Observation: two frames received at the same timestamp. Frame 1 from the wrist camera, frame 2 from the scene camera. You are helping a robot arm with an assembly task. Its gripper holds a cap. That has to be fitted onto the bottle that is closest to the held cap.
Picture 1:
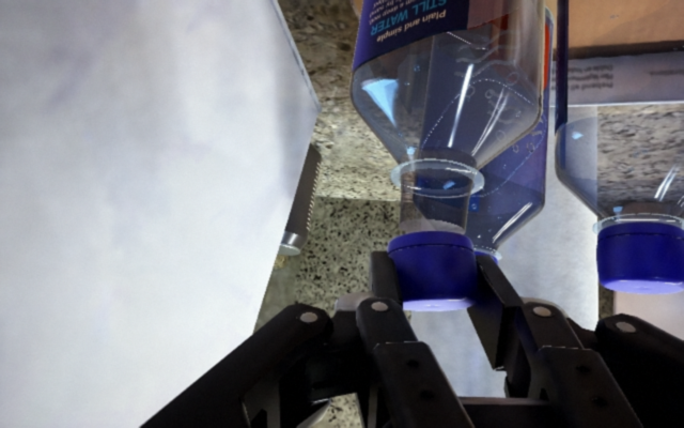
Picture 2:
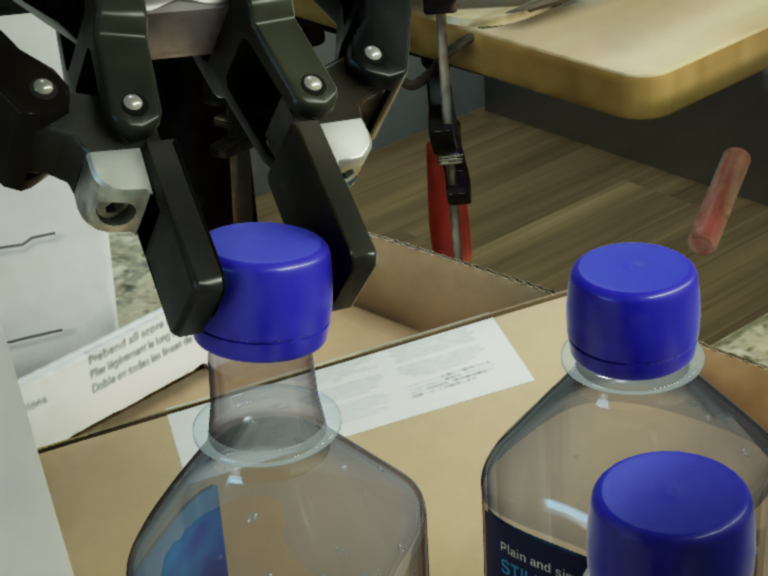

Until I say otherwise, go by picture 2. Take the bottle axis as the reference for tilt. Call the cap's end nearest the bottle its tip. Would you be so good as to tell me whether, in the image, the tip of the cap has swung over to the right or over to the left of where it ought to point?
It has swung 6.2° over to the left.
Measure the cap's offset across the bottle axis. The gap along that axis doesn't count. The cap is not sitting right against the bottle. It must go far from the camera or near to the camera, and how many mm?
Far from the camera, by 1.5 mm.
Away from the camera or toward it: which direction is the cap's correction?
Away from the camera.
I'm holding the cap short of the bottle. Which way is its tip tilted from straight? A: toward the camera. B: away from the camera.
A
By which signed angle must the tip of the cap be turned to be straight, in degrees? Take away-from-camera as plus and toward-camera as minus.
+5.3°
